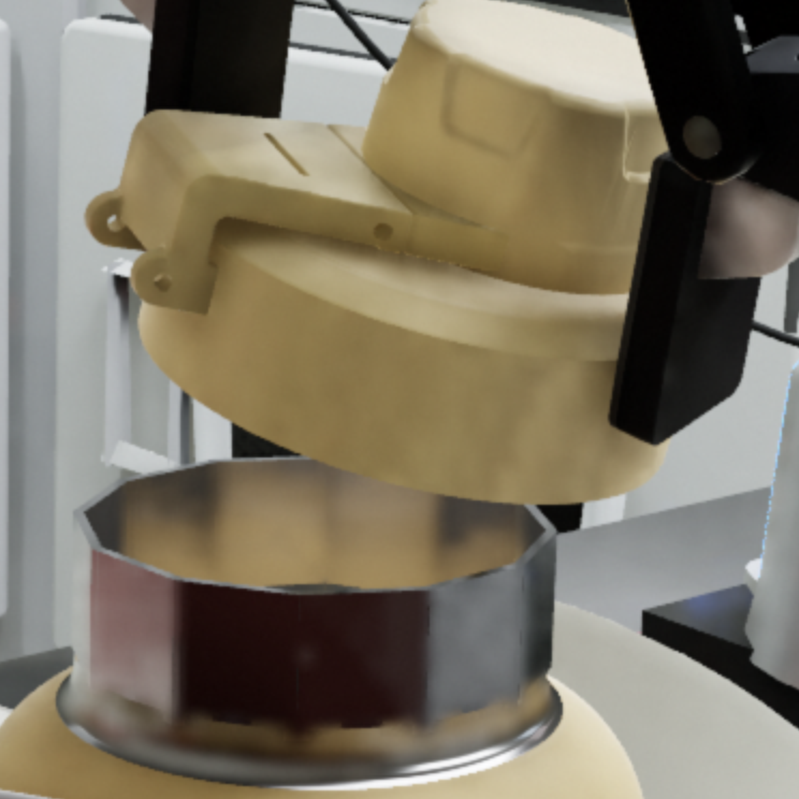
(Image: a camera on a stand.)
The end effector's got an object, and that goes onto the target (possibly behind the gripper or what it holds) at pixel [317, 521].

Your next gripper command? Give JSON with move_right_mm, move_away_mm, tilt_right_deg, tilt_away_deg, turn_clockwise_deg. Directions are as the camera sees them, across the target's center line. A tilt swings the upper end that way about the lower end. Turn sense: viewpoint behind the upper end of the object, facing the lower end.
{"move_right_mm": -10.6, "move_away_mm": 6.2, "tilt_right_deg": -13, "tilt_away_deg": 6, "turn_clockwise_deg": 0}
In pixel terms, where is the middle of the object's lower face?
x=403, y=385
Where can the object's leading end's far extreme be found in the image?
x=409, y=294
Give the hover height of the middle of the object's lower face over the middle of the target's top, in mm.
20.4 mm
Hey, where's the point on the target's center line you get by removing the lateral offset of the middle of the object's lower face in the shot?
x=320, y=370
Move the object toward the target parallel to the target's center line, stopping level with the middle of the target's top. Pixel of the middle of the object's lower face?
x=398, y=537
